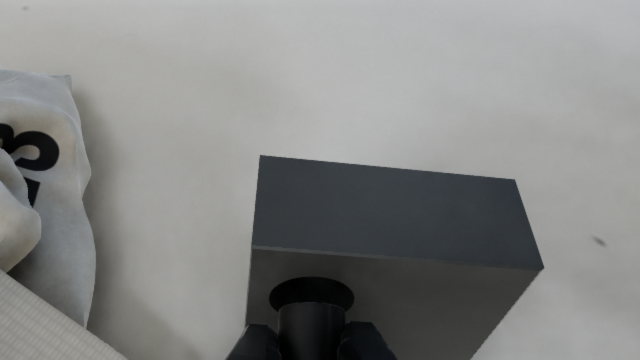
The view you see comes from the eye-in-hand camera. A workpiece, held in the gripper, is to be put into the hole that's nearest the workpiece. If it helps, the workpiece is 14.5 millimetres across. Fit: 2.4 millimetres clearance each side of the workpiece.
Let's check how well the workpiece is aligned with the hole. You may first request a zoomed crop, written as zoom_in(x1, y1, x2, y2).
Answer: zoom_in(220, 170, 410, 360)
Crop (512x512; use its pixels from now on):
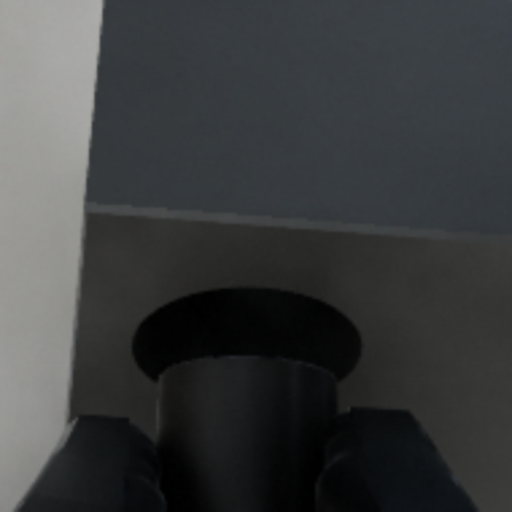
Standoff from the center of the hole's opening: 3.9 mm
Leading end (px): (248, 379)
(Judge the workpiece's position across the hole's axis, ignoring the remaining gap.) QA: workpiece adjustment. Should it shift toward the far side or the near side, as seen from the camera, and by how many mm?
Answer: Far side, 2.0 mm
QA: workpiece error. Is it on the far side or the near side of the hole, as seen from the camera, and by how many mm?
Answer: Near side, 2.0 mm
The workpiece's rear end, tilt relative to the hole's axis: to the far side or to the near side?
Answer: Far side
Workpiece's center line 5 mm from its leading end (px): (247, 442)
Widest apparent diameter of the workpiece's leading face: 179 px
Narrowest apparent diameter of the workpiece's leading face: 48 px
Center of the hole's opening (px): (247, 349)
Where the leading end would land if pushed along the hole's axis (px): (248, 337)
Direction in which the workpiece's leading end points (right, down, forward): [0.01, -0.88, 0.48]
